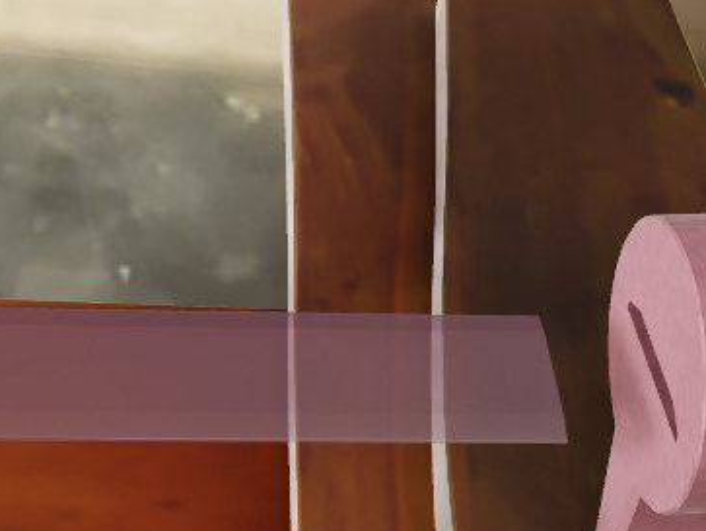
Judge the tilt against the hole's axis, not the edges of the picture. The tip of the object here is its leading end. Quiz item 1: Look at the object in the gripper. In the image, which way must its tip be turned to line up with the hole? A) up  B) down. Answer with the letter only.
A

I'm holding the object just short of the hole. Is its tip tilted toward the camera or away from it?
Toward the camera.

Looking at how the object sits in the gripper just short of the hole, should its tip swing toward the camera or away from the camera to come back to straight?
Its tip should swing 2° away from the camera.

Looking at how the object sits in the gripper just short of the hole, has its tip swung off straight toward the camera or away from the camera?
Its tip has swung 2° toward the camera.

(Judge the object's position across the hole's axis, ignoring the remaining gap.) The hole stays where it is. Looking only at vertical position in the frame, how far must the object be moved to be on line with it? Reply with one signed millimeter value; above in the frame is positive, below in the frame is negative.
+1.4 mm
